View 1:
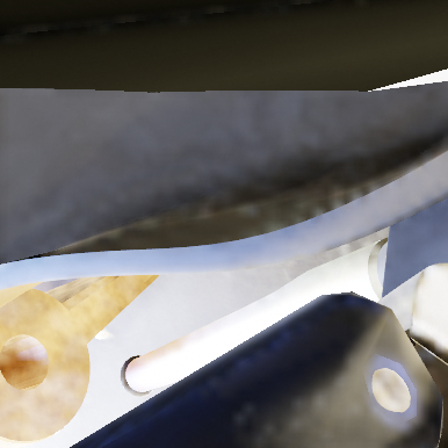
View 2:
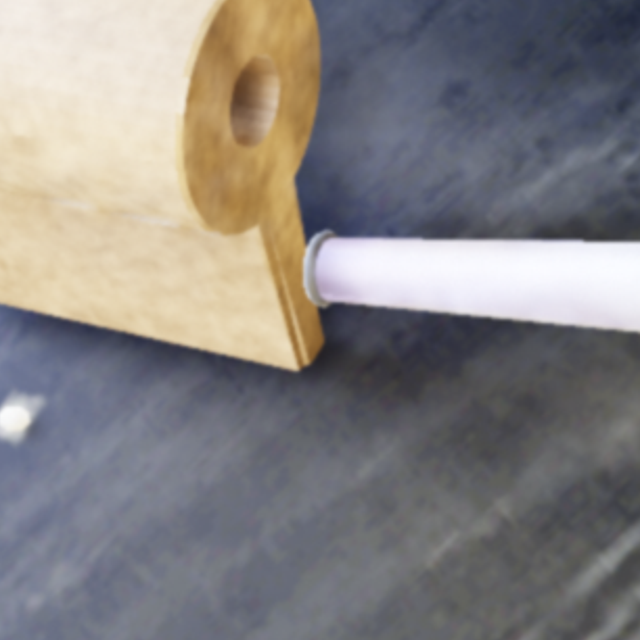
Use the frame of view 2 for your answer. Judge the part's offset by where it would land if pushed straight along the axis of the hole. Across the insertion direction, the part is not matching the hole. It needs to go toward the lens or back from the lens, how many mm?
Back from the lens, 1.6 mm.

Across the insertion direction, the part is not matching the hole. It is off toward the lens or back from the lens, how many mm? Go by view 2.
Toward the lens, 1.6 mm.

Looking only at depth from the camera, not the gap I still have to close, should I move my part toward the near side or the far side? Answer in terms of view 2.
Toward the far side.

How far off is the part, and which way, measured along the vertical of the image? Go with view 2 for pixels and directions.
12.3 mm toward the bottom

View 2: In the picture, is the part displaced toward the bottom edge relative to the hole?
Yes

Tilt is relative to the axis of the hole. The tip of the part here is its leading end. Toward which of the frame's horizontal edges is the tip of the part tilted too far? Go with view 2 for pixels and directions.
Toward the bottom edge

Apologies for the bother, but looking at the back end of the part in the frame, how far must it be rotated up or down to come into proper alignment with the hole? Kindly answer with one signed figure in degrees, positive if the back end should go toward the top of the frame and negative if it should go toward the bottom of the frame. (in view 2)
-7°

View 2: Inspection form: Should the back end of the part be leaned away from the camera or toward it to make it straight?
The back end should be leaned 2° away from the camera.
